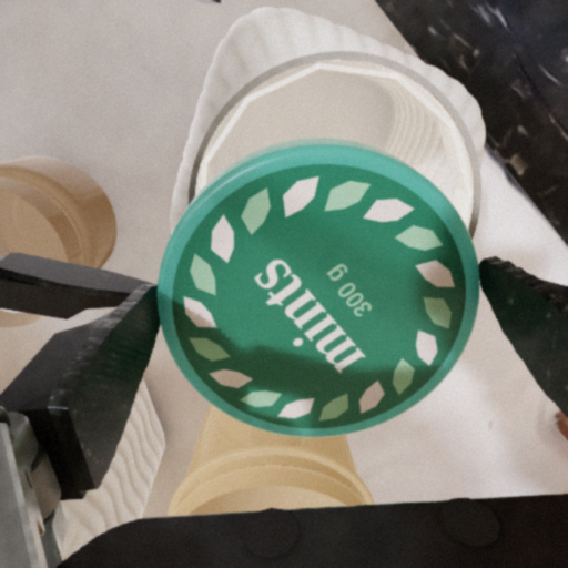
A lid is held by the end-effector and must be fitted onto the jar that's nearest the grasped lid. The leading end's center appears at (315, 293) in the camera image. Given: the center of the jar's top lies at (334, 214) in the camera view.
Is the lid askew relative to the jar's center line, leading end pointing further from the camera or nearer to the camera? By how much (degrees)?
0°

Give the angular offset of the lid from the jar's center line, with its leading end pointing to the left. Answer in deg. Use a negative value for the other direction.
0

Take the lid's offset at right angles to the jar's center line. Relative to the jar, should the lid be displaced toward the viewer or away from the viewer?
Toward the viewer

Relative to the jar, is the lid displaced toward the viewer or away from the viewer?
Away from the viewer
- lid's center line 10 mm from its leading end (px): (318, 308)
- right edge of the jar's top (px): (481, 168)
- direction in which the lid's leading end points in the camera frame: [-0.01, -0.40, 0.92]
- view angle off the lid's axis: 25°
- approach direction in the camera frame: [-0.02, -0.40, 0.92]
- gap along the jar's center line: 7.8 mm
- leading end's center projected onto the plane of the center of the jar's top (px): (313, 282)
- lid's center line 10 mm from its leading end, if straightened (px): (318, 308)
